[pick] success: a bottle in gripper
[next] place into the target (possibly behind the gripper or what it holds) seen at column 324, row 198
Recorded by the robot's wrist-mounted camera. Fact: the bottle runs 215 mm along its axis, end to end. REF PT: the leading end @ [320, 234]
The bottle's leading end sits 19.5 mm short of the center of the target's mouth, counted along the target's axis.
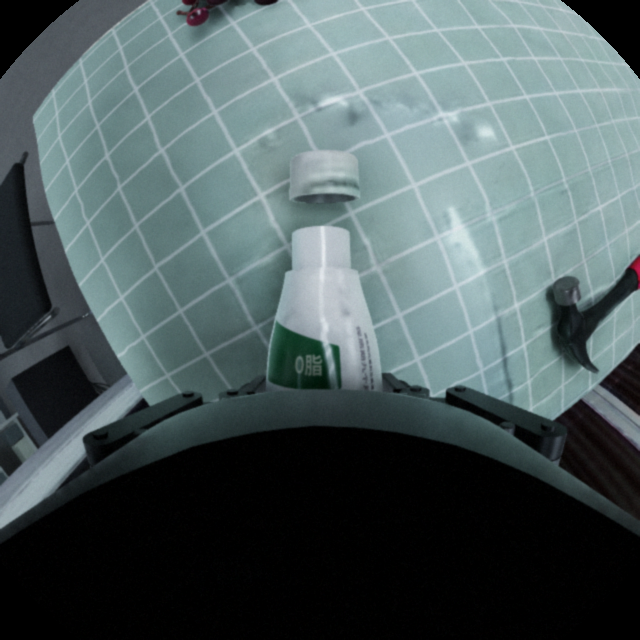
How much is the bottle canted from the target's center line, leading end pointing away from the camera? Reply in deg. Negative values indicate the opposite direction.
14

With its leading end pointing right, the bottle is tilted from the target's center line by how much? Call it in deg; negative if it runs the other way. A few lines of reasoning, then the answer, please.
Leading end at [320, 234]
50 mm back along its center line: [322, 329]
If it were straight, that would be at [322, 325]
The difference has a component of 0.4 px right
At about 1.86 px/mm, that's 0.4 / 1.86 = 0.2 mm
Its rear end leans asin(0.2 / 50) = 0° that way
Final answer: 0

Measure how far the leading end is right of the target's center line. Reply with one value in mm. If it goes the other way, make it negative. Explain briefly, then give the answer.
Leading end at [320, 234], target at [324, 198]
Gap along the axis ≈ 19.5 mm
Pushed straight in, it lands at [319, 197]
Its miss has a component of 4.9 px left
Scale that way ≈ 1.89 px/mm
Offset = 4.9 / 1.89 = 2.6 mm
Final answer: -2.6
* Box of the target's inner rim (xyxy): [293, 193, 356, 203]
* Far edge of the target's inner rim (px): [324, 203]
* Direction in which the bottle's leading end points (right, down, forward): [-0.02, -1.00, -0.05]
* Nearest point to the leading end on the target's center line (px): [325, 234]
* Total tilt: 14°
